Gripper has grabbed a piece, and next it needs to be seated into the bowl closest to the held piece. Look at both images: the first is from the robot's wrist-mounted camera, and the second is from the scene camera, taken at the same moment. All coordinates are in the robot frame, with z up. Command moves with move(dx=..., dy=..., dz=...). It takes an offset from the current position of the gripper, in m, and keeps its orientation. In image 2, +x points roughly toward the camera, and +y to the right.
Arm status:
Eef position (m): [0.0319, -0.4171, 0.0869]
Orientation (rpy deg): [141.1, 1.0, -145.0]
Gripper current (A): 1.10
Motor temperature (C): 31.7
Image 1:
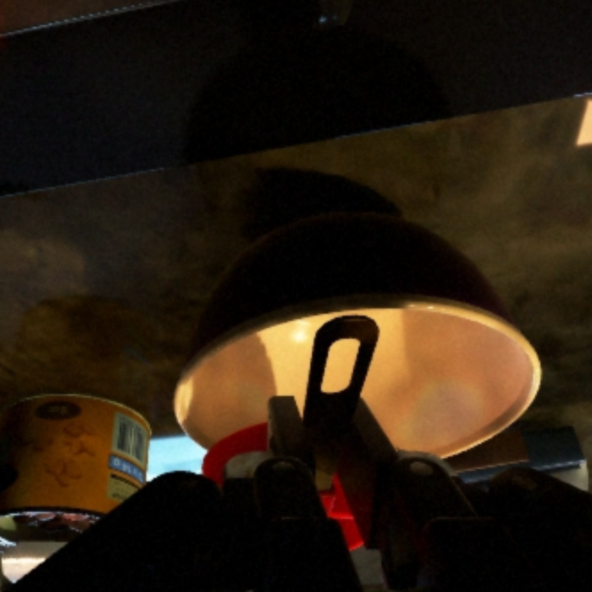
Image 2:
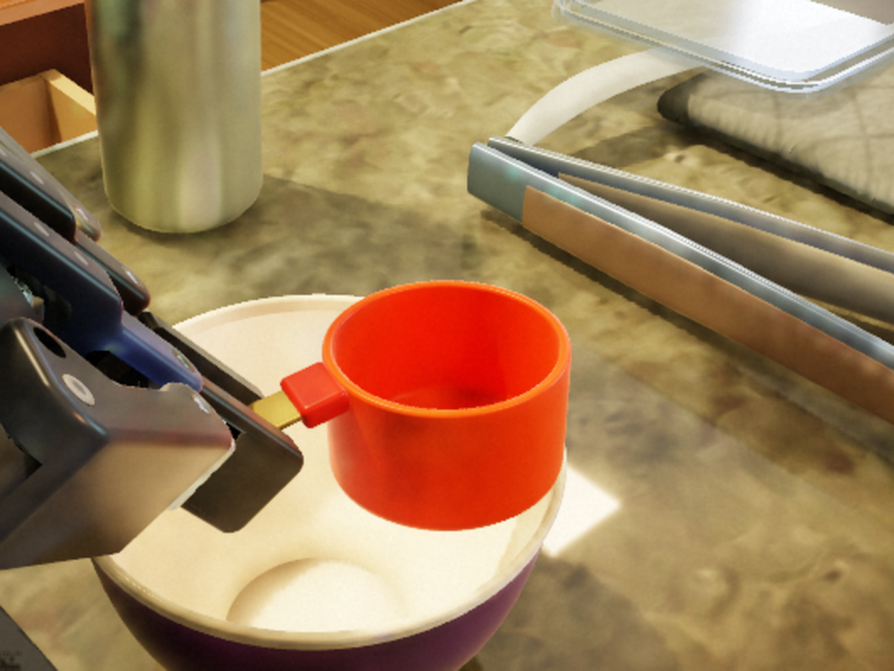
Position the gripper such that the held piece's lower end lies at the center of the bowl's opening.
move(dx=-0.0067, dy=-0.0295, dz=-0.0044)
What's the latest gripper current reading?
1.10 A
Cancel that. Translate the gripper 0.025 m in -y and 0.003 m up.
move(dx=0.0000, dy=-0.0250, dz=0.0030)
